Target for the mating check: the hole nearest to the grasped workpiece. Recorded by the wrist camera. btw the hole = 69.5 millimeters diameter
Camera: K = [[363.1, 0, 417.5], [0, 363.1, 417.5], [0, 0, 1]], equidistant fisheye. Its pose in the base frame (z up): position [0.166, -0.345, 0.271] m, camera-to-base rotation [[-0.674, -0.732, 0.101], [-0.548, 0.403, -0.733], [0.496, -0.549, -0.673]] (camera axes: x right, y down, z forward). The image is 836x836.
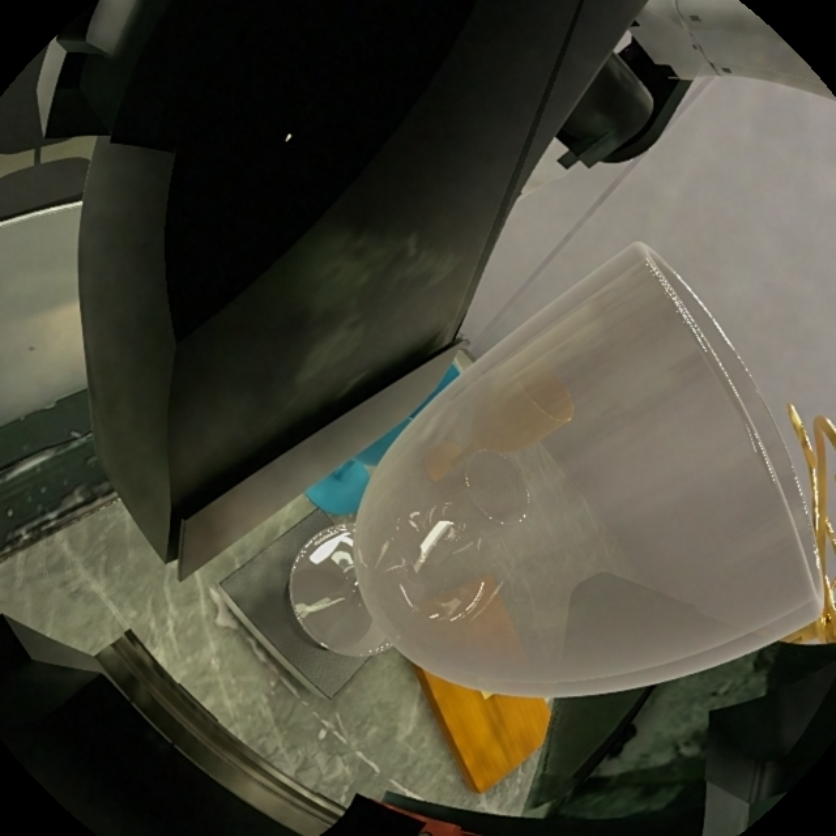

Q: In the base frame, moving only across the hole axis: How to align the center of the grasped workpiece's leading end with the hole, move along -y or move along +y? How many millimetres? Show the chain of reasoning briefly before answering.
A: Move toward the bottom of the picture ≈ 2.4 mm, along [-0.93, 0.36, 0.00]
Move to the far side ≈ 14.1 mm, along [-0.36, -0.93, 0.00]
y: 2.4 × 0.36 + 14.1 × -0.93 = -12.2 mm
Final answer: -y, 12.2 mm
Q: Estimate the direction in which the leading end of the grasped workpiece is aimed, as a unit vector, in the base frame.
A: [0.02, -0.09, -1.00]
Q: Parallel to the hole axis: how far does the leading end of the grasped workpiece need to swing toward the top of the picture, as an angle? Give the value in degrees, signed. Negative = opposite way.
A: -3
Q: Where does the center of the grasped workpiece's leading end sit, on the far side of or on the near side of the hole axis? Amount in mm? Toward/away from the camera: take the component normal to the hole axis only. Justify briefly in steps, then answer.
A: Leading end at (357, 589), hole at (330, 604)
Gap along the axis ≈ 91.6 mm
Pushed straight in, it lands at (311, 608)
Its miss has a component of 18.3 px to the near side
Scale that way ≈ 1.29 px/mm
Offset = 18.3 / 1.29 = 14.2 mm
Final answer: Near side, 14.2 mm
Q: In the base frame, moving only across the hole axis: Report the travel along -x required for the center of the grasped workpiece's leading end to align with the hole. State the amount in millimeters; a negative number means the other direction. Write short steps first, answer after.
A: Move toward the bottom of the picture ≈ 2.4 mm, along [-0.93, 0.36, 0.00]
Move to the far side ≈ 14.1 mm, along [-0.36, -0.93, 0.00]
x: 2.4 × -0.93 + 14.1 × -0.36 = -7.3 mm
Final answer: 7.3
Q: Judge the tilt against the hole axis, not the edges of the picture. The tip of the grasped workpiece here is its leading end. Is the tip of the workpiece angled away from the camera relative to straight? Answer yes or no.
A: yes
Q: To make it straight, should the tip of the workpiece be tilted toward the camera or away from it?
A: The tip should be tilted 4° toward the camera.
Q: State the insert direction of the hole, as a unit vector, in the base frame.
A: [0.00, 0.00, -1.00]
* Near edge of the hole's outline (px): (287, 620)
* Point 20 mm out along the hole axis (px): (338, 601)
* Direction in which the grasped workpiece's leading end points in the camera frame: [-0.46, 0.49, 0.74]
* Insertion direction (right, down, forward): [-0.50, 0.55, 0.67]
